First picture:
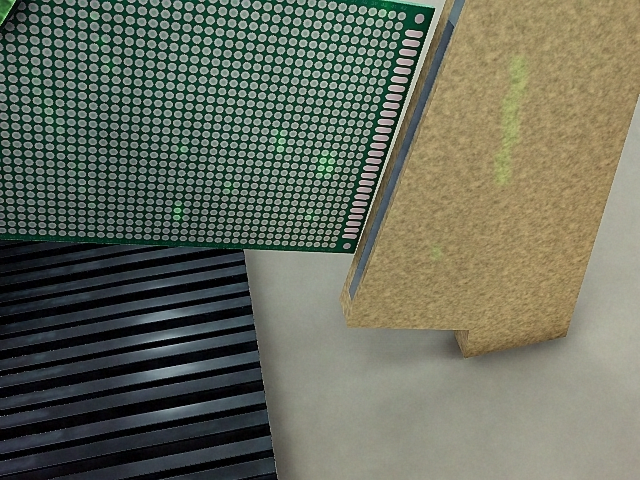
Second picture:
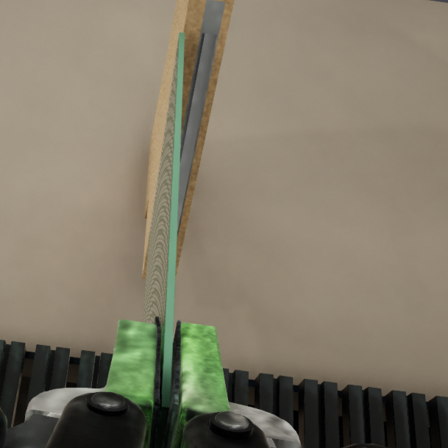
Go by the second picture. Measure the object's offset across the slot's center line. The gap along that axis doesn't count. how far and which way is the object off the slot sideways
7 mm left

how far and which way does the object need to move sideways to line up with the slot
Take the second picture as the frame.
7 mm right

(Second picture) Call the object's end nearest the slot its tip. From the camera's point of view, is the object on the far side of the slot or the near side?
The near side
